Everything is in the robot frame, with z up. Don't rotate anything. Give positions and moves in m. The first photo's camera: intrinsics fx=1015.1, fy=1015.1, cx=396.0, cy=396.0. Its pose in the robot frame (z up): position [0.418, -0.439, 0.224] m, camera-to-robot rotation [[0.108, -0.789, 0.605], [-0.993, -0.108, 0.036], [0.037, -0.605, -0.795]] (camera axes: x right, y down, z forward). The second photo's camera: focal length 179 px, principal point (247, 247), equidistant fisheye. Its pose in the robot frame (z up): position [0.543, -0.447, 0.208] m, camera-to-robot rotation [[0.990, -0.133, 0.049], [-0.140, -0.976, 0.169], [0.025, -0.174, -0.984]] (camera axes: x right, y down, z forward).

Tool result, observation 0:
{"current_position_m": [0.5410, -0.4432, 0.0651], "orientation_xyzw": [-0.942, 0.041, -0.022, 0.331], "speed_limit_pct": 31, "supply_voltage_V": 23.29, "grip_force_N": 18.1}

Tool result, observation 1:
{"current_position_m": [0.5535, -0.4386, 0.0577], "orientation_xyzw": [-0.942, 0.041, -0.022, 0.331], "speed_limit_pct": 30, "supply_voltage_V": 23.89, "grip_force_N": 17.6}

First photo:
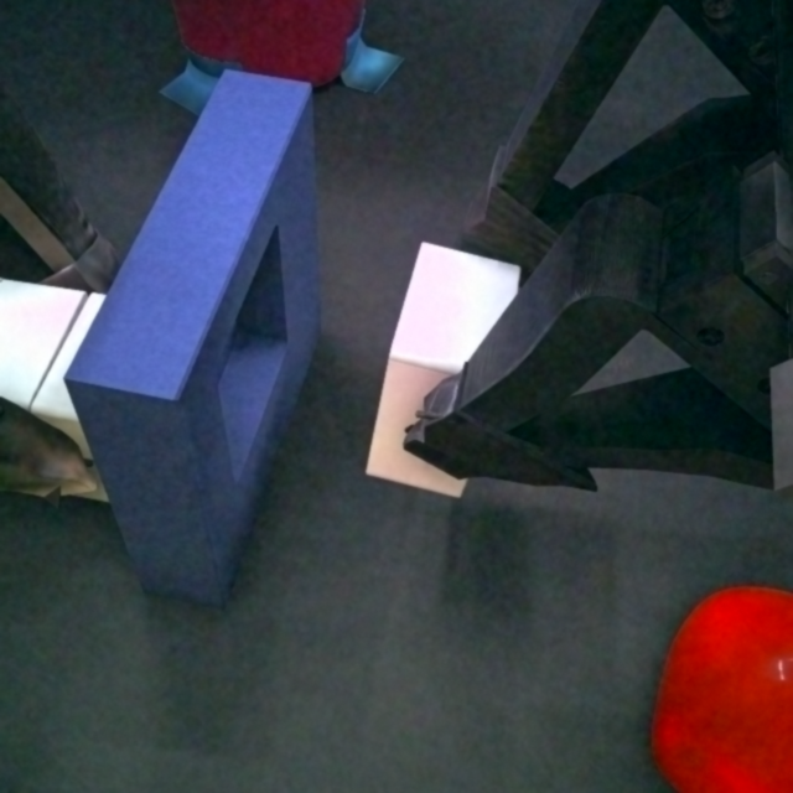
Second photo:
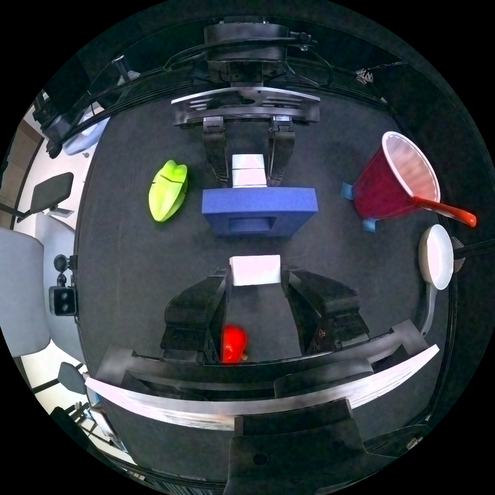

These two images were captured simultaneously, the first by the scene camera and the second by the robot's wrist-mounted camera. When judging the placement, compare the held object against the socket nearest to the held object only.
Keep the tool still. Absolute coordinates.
[0.5535, -0.4386, 0.0577]
